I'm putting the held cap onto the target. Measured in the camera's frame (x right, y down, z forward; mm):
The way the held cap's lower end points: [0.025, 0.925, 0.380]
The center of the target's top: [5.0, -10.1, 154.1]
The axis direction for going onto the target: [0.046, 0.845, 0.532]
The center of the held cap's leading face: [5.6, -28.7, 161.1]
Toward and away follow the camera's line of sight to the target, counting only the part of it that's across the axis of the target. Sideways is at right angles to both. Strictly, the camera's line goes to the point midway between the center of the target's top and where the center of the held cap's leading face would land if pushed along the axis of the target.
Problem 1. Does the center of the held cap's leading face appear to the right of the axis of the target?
Yes

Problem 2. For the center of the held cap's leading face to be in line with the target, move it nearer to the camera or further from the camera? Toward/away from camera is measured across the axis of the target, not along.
Nearer

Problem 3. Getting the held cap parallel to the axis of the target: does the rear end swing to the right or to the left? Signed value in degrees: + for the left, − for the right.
1

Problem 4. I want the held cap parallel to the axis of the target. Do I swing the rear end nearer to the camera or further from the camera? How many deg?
Nearer, 10°
